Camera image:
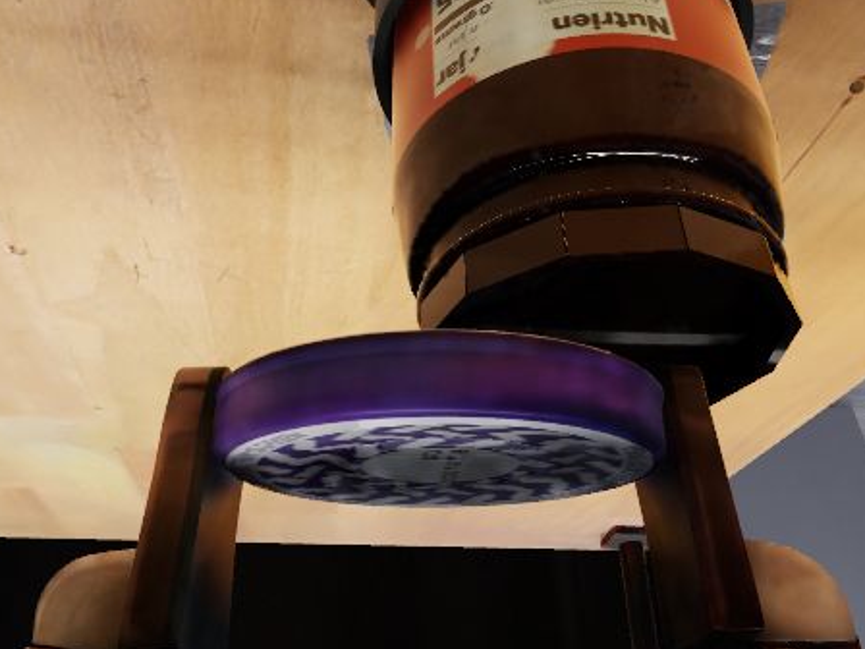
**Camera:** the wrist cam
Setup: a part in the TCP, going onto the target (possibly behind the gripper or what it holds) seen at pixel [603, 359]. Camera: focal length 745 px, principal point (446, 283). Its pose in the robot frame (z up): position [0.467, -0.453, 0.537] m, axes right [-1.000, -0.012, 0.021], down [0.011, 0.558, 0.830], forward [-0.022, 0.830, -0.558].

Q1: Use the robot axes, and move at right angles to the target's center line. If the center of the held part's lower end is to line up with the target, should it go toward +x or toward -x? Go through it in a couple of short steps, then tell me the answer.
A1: Move to the right ≈ 26.5 mm, along [-0.99, -0.14, 0.00]
Move further from the camera ≈ 4.2 mm, along [-0.14, 0.99, 0.00]
x: 26.5 × -0.99 + 4.2 × -0.14 = -26.8 mm
Answer: -x

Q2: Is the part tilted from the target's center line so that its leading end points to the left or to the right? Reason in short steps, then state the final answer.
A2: Leading end at (440, 409)
10 mm back along its center line: (440, 474)
If it were straight, that would be at (441, 472)
The difference has a component of 2.4 px to the left
At about 6.68 px/mm, that's 2.4 / 6.68 = 0.4 mm
Its rear end leans asin(0.4 / 10) = 2° that way, so its leading end points to the right
Answer: right

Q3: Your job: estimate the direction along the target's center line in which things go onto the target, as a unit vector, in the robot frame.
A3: [0.00, 0.00, -1.00]

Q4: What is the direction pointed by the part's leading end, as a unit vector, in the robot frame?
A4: [-0.02, -0.14, -0.99]

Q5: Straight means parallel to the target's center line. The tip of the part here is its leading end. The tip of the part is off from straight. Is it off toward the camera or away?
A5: toward

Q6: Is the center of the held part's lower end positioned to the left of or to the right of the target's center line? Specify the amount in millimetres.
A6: left, 26.5 mm

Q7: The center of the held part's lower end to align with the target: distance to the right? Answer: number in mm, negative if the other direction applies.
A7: 26.5

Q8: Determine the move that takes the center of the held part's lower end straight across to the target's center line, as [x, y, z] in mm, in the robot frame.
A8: [-26.8, 0.5, 0.0]

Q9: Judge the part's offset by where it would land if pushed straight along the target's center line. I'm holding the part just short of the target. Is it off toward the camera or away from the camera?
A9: It's off toward the camera.

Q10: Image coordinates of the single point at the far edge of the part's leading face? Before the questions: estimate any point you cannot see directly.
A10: (463, 457)

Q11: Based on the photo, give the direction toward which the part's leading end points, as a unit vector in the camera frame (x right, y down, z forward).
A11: [0.00, -0.90, 0.43]

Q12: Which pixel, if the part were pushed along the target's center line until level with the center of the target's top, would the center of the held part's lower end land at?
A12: (439, 359)

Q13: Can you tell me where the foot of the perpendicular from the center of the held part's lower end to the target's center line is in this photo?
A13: (611, 408)
